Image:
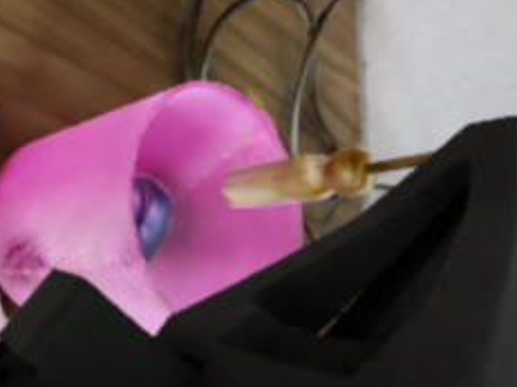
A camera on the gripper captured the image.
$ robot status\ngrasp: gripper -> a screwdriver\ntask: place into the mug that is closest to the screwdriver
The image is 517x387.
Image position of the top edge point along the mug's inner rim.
(207, 85)

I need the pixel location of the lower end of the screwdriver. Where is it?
(233, 189)

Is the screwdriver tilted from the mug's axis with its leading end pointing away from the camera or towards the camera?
away

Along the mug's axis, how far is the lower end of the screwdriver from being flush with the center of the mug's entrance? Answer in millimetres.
3.1 mm

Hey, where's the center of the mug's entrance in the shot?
(228, 208)

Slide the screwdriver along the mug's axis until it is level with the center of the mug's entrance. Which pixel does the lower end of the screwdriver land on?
(225, 190)

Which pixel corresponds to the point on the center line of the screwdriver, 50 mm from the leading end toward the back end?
(349, 171)
